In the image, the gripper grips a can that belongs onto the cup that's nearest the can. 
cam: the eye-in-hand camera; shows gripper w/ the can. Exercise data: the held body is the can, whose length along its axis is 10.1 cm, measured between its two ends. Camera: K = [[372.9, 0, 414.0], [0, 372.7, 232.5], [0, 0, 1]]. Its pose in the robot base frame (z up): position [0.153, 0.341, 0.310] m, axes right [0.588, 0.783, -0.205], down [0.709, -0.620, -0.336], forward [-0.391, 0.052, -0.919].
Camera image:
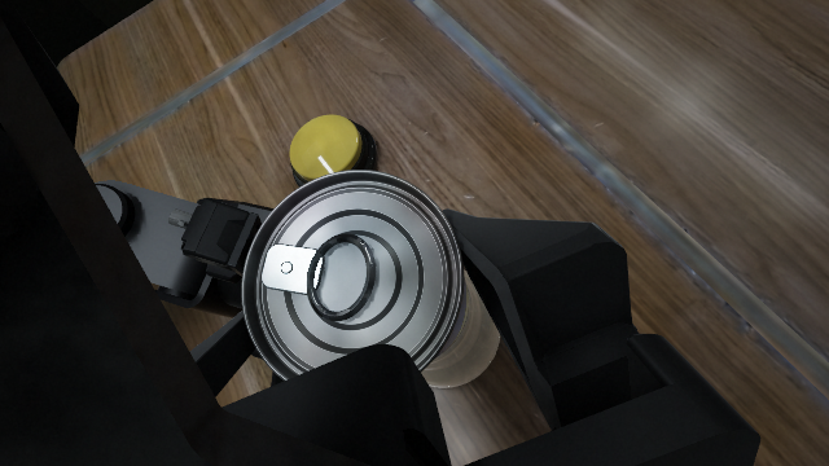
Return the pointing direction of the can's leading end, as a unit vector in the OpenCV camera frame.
[0.16, 0.24, 0.96]

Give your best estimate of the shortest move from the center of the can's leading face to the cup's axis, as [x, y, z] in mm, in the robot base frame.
[2.7, 0.7, 0.0]

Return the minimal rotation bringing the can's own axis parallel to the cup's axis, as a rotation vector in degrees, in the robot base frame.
[-1, -6, 0]

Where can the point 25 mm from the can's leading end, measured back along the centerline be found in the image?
(400, 297)

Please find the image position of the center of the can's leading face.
(409, 300)

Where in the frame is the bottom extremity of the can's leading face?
(410, 363)

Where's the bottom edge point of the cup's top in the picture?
(415, 362)

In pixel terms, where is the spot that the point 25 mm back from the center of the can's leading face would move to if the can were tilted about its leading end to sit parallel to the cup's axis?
(398, 291)

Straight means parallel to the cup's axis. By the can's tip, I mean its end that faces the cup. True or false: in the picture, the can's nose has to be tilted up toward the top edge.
False

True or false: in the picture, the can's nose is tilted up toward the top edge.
True

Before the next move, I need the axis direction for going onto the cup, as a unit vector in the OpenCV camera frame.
[0.21, 0.34, 0.92]

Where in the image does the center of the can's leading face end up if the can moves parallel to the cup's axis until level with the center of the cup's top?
(412, 302)

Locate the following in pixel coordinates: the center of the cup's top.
(415, 305)

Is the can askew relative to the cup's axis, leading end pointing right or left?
left

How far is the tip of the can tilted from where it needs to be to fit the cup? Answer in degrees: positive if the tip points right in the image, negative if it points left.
-3°

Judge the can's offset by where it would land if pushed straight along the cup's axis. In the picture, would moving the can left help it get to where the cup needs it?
No

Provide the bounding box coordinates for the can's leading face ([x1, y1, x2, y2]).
[352, 243, 469, 363]
